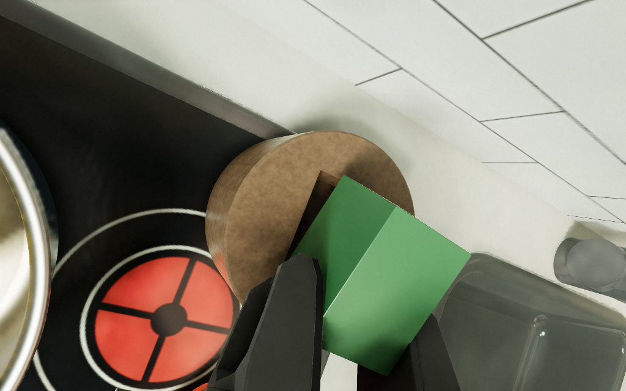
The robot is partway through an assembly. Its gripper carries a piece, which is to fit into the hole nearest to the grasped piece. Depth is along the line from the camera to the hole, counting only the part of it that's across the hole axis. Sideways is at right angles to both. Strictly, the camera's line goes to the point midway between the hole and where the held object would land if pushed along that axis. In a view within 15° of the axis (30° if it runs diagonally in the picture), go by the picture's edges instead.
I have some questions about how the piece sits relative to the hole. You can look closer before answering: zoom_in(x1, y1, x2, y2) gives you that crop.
zoom_in(180, 100, 450, 370)
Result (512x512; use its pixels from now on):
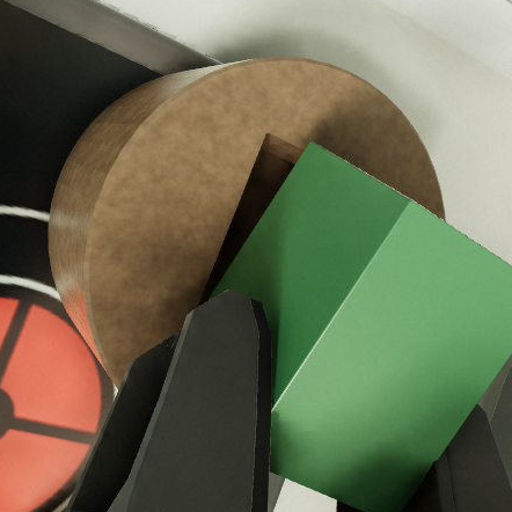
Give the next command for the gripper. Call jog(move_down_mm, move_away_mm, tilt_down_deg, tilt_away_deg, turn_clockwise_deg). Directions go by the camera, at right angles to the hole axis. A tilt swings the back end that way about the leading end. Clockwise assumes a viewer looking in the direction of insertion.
jog(0.3, 0.2, -13, 6, -7)
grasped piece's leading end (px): x=308, y=267
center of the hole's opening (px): x=289, y=261
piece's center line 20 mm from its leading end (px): x=351, y=316
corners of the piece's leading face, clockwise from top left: x=310, y=139, x=421, y=212, x=306, y=383, x=190, y=326
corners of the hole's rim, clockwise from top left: x=266, y=132, x=383, y=188, x=310, y=382, x=182, y=344
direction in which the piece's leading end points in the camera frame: [-0.25, -0.25, 0.94]
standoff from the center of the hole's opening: 7.4 mm
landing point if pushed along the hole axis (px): x=289, y=259
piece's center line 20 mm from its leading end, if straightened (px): x=373, y=294
